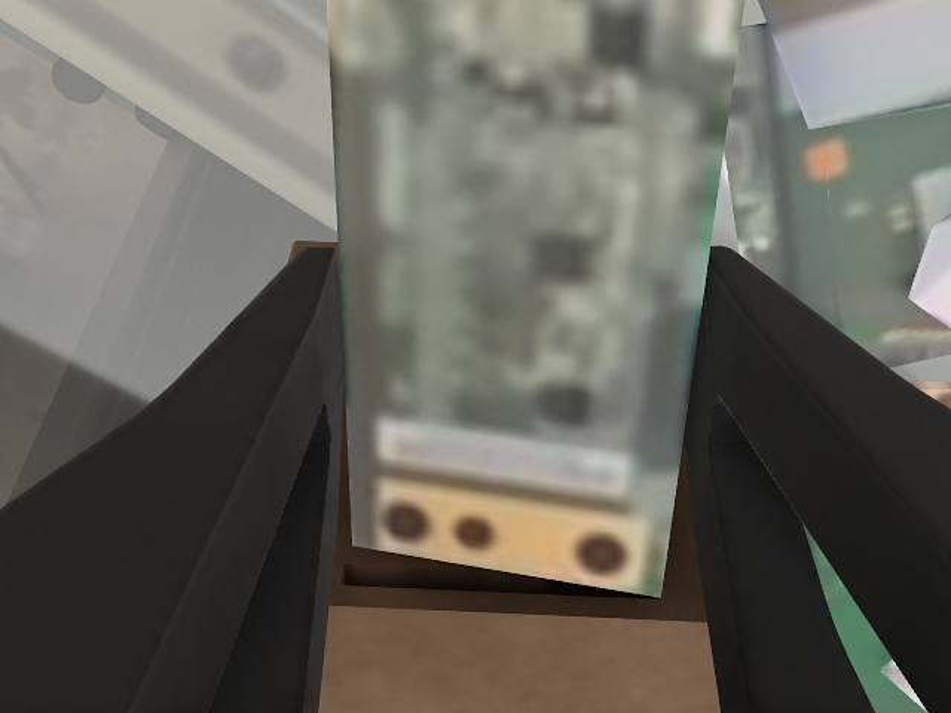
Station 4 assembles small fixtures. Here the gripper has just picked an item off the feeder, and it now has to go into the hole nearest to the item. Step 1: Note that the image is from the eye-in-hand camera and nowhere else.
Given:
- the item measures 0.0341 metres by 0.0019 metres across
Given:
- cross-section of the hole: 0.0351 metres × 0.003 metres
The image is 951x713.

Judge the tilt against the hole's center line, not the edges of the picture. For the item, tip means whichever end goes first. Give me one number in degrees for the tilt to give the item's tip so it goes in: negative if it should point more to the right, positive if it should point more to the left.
+2°

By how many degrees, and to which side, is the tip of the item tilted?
2° to the right

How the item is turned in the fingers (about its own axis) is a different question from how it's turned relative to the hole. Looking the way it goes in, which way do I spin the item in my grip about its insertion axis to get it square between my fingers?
Counterclockwise

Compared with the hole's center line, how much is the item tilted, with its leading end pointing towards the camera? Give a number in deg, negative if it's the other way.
10

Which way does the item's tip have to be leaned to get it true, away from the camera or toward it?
Away

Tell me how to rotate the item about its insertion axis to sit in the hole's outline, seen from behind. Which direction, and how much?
Counterclockwise, 12 degrees

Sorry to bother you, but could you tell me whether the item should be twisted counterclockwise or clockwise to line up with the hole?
Counterclockwise

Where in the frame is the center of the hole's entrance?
x=501, y=581

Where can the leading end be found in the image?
x=504, y=565

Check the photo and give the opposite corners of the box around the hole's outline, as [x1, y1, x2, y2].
[340, 563, 661, 599]

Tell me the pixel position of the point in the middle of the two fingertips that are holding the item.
x=514, y=298

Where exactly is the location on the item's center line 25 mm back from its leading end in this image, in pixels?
x=513, y=371

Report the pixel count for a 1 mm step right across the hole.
9.1

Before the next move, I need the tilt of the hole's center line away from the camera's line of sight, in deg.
38

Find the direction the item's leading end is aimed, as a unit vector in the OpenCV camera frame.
[-0.02, 0.85, 0.52]

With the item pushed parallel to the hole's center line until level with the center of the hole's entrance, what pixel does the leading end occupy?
x=503, y=582

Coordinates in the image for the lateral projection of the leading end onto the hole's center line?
x=502, y=565
